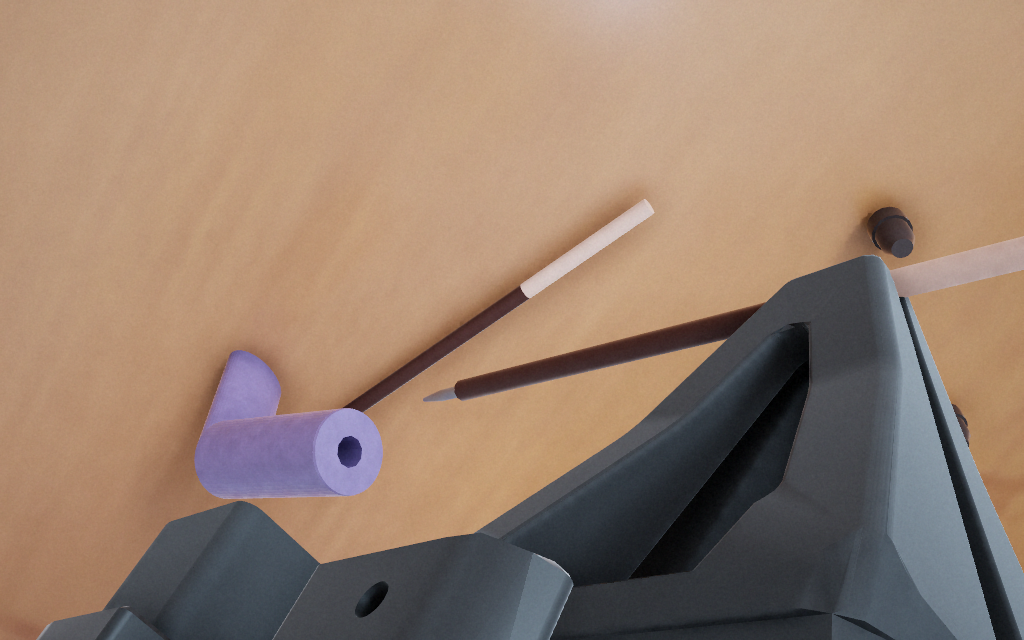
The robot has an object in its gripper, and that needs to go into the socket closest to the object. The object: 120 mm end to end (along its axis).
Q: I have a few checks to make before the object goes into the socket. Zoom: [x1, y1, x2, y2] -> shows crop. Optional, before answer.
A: [290, 240, 560, 510]
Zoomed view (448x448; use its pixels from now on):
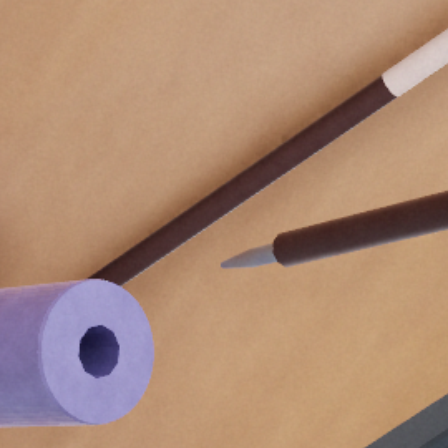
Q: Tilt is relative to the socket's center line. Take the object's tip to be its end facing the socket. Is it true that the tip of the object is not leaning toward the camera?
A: Yes
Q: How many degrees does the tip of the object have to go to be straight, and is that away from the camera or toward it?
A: 4.7°, toward the camera
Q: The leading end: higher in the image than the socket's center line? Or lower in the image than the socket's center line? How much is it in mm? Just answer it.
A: Higher, 9 mm
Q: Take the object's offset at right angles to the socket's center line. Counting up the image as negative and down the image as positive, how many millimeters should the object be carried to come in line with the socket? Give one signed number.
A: +9 mm
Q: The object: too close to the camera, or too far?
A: Too far
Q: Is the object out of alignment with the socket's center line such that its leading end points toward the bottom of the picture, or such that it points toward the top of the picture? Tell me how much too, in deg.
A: Down, 4.7 degrees
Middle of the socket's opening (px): x=99, y=351
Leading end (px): x=220, y=265
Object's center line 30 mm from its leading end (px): x=396, y=222
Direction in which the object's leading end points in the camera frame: [-0.66, 0.20, 0.73]
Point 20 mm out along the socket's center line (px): x=212, y=344
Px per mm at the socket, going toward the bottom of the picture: 8.5
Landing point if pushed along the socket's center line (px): x=122, y=275
